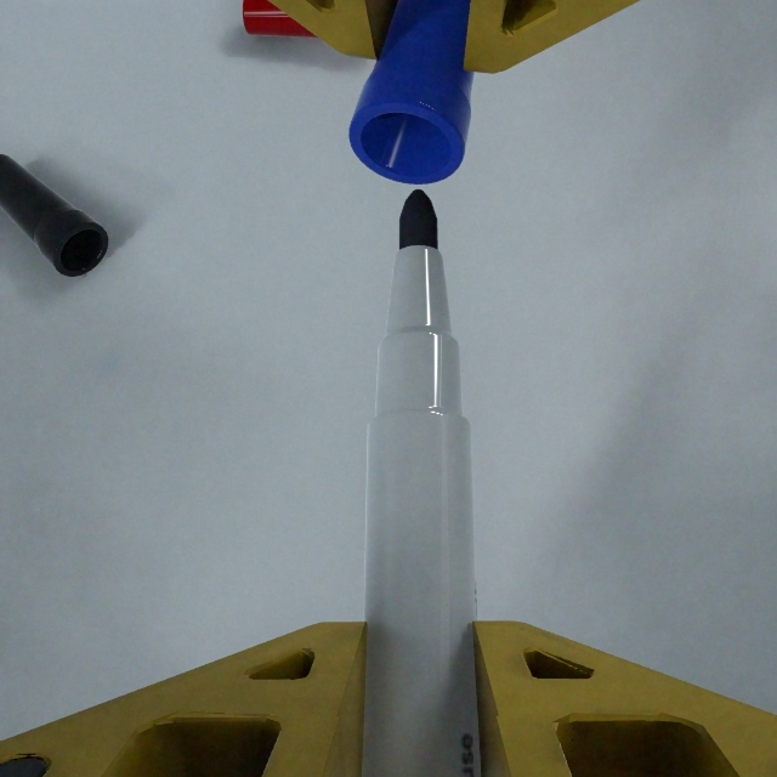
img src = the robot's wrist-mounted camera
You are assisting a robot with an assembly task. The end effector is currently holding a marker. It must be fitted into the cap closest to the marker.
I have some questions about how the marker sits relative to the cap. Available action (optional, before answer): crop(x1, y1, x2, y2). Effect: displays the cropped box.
crop(190, 50, 610, 470)
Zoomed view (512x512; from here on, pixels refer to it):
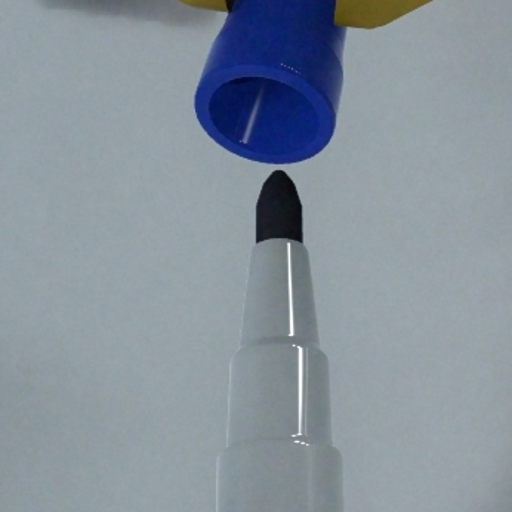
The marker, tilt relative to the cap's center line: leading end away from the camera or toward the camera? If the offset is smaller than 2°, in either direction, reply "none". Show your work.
If it were straight, the marker would be seen about 52° from end-on
It's seen about 59° from end-on
Its rear end leans 59 - 52 = 7° away from the camera, so its leading end points toward the camera
Final answer: toward
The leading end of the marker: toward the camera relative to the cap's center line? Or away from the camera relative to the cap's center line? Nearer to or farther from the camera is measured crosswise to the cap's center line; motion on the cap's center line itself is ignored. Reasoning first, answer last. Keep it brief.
Leading end at (278, 172), cap at (263, 118)
Gap along the axis ≈ 2.7 mm
Pushed straight in, it lands at (283, 150)
Its miss has a component of 26.2 px away from the camera
Scale that way ≈ 6.7 px/mm
Offset = 26.2 / 6.7 = 3.9 mm
Final answer: away
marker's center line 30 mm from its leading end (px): (280, 466)
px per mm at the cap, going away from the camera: 6.9
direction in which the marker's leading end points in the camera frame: [0.01, -0.95, 0.32]
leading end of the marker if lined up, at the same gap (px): (257, 140)
